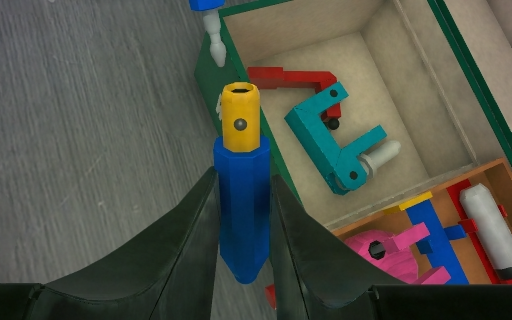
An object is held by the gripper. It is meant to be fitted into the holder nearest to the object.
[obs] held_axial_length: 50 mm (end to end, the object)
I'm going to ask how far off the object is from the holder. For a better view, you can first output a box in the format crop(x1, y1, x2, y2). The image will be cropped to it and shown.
crop(180, 0, 300, 120)
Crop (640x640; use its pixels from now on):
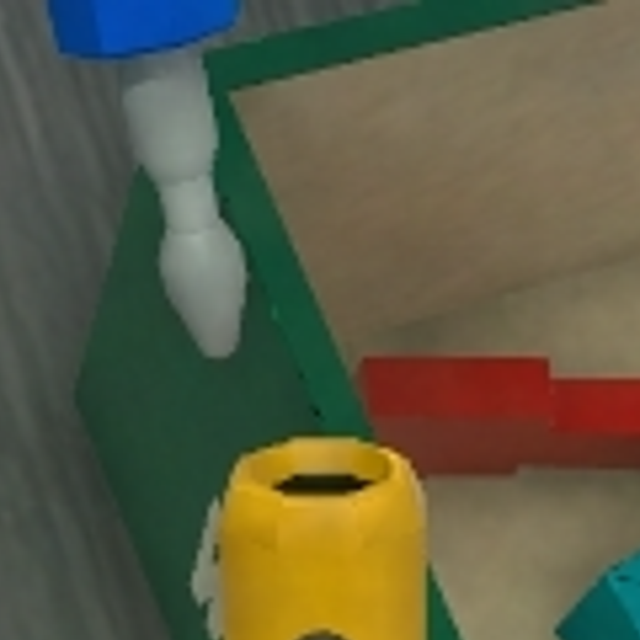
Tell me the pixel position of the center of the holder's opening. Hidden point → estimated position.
(322, 470)
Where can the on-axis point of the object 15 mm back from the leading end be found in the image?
(160, 75)
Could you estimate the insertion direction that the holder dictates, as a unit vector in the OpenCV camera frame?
[0.03, 0.87, 0.49]
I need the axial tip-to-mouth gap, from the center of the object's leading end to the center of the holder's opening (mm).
5.4 mm
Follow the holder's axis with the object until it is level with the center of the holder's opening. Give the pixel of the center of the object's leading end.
(228, 451)
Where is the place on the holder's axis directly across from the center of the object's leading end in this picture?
(317, 372)
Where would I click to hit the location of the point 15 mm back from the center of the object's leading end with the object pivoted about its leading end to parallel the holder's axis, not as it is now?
(201, 69)
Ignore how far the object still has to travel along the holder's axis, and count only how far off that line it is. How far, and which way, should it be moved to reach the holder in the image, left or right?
5.1 mm right
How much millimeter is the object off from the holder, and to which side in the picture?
5.1 mm to the left
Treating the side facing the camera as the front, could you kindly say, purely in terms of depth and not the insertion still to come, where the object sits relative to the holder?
Behind it
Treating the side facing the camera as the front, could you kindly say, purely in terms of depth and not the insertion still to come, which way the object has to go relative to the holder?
Toward the front
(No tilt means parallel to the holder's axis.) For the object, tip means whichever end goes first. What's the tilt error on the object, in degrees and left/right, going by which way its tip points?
8° right
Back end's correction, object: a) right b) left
a
